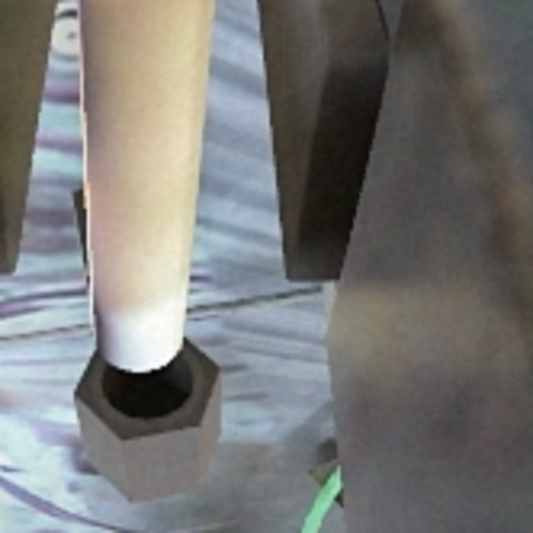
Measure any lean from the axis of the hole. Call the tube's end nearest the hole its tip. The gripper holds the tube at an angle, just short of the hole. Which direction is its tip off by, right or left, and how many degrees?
Left, 3 degrees
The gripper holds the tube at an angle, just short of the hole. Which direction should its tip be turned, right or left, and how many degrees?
Right, 3 degrees
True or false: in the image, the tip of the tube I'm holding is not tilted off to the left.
False
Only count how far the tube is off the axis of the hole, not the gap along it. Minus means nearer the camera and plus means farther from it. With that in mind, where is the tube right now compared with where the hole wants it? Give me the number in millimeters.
+2.3 mm
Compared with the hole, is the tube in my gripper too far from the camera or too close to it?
It's too far from the camera.
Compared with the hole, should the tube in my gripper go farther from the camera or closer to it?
It should go closer to the camera.
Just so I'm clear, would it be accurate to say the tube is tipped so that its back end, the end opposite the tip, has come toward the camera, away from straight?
Yes
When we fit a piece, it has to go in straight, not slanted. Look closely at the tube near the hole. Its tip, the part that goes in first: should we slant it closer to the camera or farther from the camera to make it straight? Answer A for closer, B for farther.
A
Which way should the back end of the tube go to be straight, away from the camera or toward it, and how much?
Away from the camera, 6 degrees.
